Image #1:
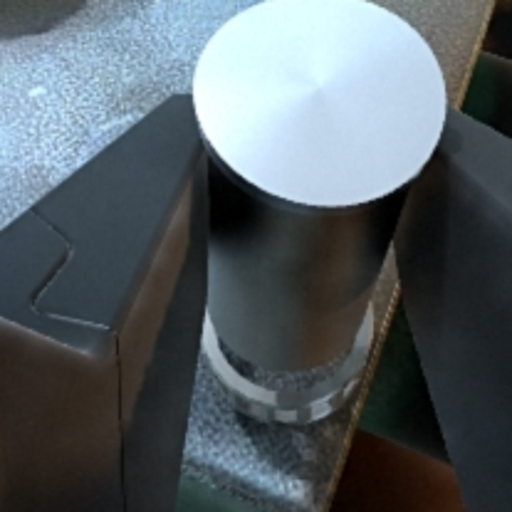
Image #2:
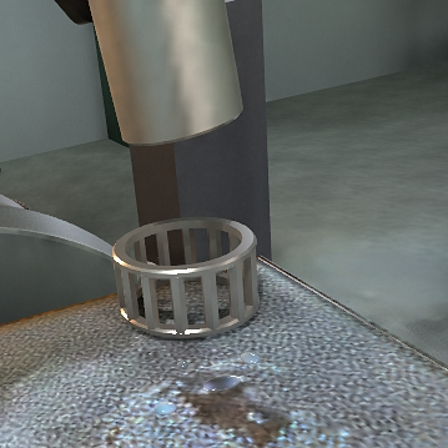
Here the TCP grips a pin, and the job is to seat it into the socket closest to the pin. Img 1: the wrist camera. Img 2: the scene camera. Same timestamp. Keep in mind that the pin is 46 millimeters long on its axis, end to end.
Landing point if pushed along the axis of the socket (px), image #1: (285, 334)

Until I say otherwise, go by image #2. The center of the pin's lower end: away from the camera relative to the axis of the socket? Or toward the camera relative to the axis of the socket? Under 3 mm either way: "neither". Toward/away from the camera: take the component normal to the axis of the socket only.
neither

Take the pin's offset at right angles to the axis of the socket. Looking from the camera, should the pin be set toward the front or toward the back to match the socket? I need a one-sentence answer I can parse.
It should be set toward the front.
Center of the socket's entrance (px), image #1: (285, 316)
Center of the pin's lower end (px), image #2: (181, 125)
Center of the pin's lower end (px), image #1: (285, 291)
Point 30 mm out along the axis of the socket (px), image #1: (284, 244)

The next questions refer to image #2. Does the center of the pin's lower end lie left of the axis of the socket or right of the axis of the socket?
Right
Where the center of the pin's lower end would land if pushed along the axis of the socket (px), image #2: (191, 236)
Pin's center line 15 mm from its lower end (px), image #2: (162, 35)
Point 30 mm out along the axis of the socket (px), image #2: (164, 70)
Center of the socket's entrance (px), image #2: (181, 241)
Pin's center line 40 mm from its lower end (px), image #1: (313, 122)

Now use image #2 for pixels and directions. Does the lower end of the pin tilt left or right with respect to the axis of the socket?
Right

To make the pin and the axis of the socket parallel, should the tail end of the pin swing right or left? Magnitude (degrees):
Right, 6°
